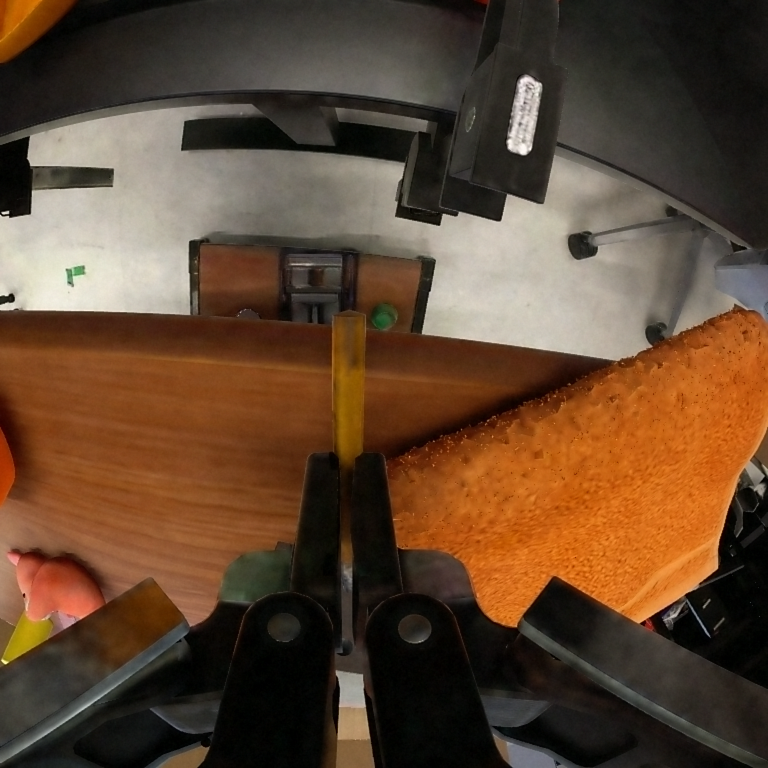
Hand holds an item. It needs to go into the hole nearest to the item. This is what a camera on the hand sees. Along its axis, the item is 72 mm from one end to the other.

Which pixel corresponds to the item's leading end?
(349,588)
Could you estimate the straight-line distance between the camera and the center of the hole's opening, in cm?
13.6 cm
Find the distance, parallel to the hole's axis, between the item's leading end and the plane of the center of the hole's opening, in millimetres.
33 mm
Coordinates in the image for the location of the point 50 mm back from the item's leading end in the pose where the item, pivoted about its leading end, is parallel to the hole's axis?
(368,442)
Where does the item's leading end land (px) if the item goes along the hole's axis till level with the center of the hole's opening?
(343,638)
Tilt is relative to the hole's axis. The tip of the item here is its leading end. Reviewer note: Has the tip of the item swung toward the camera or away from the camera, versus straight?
The tip has swung 9° toward the camera.
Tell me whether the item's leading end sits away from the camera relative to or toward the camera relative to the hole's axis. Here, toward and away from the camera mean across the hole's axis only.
away
